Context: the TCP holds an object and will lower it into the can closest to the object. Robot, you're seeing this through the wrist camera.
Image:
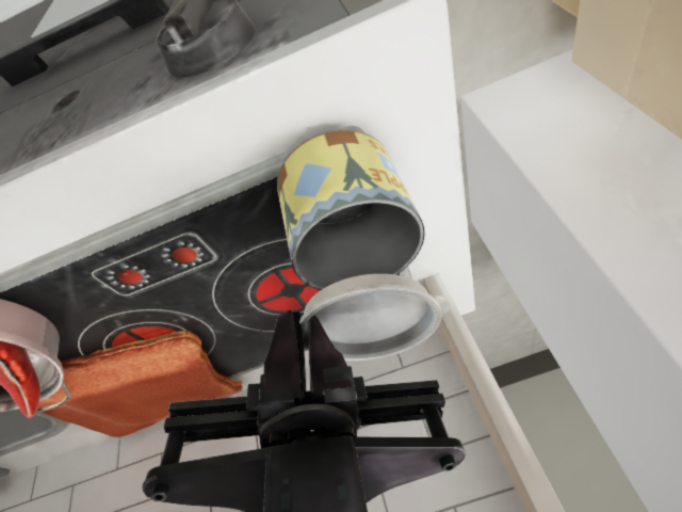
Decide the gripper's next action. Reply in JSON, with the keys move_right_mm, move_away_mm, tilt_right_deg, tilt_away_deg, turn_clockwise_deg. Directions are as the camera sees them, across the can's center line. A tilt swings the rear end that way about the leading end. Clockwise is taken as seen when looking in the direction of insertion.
{"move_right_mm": 5.2, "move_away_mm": -16.6, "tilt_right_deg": 7, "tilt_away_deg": 0, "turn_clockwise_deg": 0}
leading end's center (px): (366, 310)
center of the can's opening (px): (359, 251)
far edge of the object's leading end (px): (376, 337)
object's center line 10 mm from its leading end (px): (370, 330)
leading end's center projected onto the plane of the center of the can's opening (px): (355, 275)
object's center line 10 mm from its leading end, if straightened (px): (372, 329)
